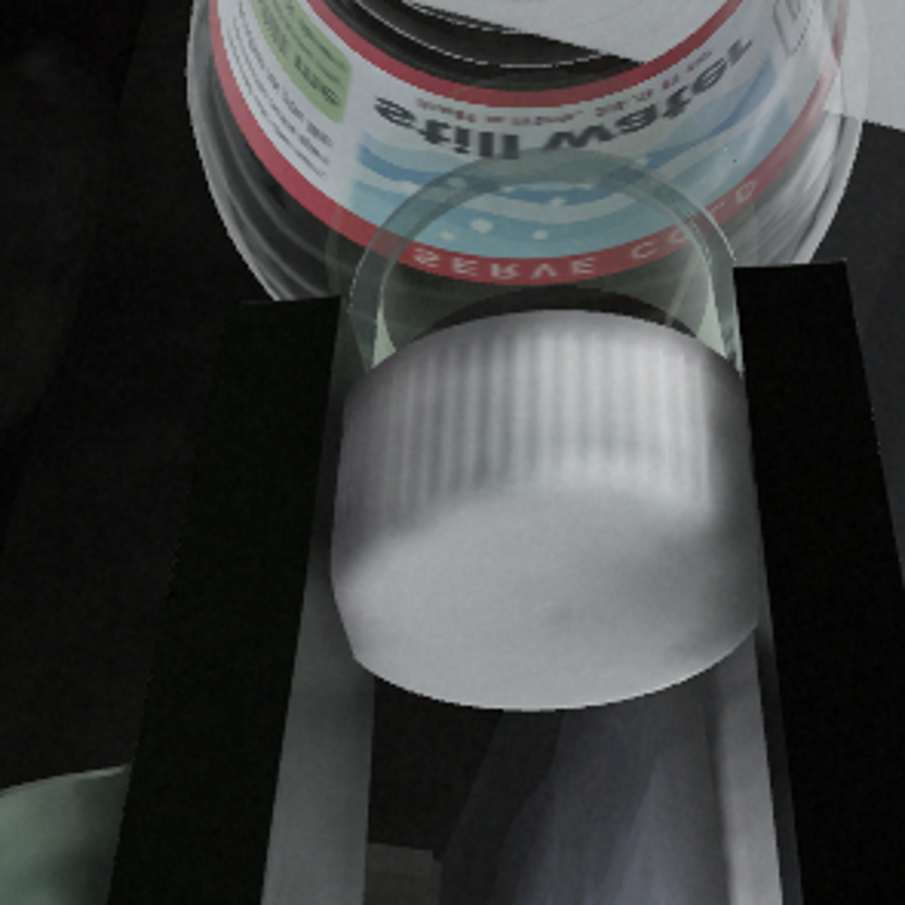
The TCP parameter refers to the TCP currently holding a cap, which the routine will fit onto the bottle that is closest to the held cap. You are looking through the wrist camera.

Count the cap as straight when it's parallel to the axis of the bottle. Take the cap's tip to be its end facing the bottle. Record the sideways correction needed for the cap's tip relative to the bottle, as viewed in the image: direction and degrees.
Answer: Left, 2°
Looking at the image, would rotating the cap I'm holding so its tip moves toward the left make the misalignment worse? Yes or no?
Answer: No
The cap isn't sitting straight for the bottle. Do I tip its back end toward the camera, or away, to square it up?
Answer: Toward
